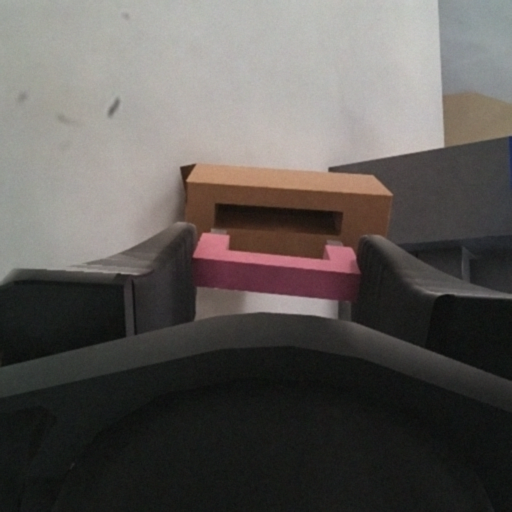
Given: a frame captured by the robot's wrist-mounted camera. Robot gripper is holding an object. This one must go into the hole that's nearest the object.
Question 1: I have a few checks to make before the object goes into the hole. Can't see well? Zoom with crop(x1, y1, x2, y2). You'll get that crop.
crop(170, 120, 440, 390)
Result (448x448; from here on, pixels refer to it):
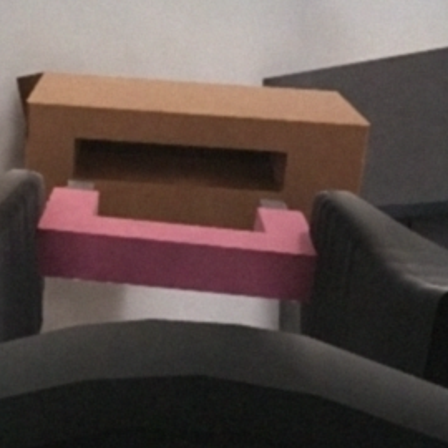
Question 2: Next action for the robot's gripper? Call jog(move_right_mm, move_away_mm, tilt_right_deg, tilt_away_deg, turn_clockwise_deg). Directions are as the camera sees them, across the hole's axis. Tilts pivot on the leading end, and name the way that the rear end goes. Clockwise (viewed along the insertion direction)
jog(1.7, -1.5, 1, 2, -2)
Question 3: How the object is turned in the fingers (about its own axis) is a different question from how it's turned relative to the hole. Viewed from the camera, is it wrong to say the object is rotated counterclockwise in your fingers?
Yes
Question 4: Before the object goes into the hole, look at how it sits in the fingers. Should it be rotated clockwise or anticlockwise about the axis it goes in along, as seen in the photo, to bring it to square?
It should be rotated anticlockwise.
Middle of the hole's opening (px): (179, 165)
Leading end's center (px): (174, 196)
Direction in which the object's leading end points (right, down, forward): [0.02, -0.30, 0.95]
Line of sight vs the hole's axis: 15°
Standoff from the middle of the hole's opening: 16.6 mm
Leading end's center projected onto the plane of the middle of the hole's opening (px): (172, 173)
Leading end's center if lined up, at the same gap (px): (182, 187)
